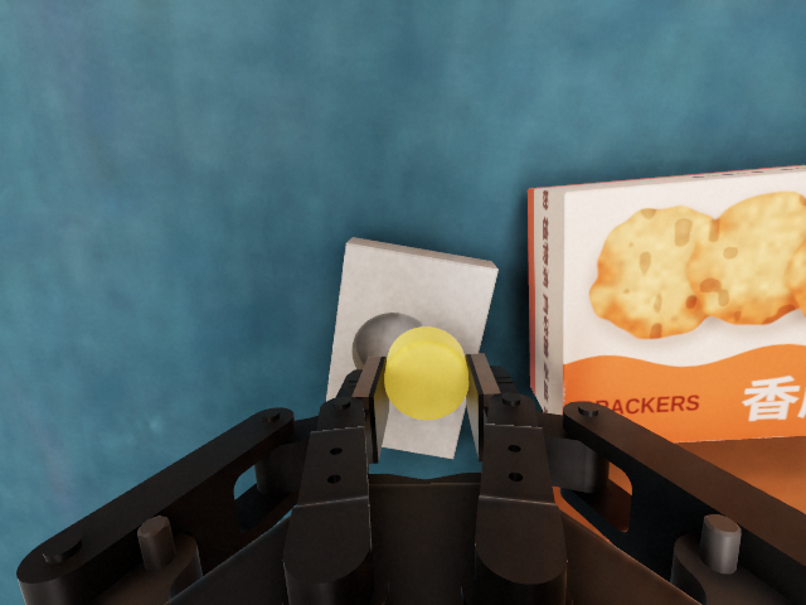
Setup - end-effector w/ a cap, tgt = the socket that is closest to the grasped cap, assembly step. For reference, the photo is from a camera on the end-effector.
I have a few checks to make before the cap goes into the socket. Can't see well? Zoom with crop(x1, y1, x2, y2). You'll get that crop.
crop(310, 230, 540, 460)
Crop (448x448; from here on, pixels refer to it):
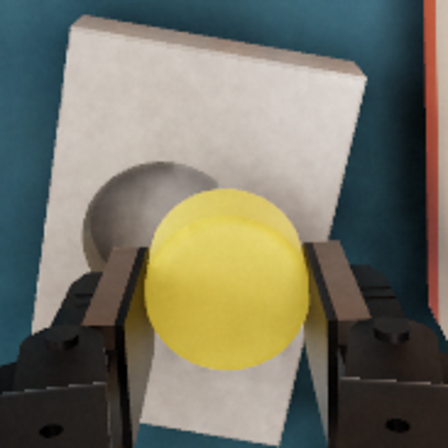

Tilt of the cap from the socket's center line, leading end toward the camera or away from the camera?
Away

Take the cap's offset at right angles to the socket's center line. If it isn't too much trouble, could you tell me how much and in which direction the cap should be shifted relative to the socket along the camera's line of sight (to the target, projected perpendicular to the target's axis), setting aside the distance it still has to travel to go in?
1 mm away from the camera

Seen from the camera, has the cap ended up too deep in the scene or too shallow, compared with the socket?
Too shallow

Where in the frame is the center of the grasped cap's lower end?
[225, 261]

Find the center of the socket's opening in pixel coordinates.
[163, 239]

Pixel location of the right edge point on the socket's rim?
[245, 245]

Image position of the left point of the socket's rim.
[81, 234]

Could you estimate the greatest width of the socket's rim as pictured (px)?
164 px

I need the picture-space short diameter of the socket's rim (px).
150 px

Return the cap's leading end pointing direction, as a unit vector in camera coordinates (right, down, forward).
[0.04, -0.23, 0.97]

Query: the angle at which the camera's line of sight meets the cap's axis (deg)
22°

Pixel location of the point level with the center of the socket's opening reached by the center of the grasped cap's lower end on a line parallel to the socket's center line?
[225, 239]
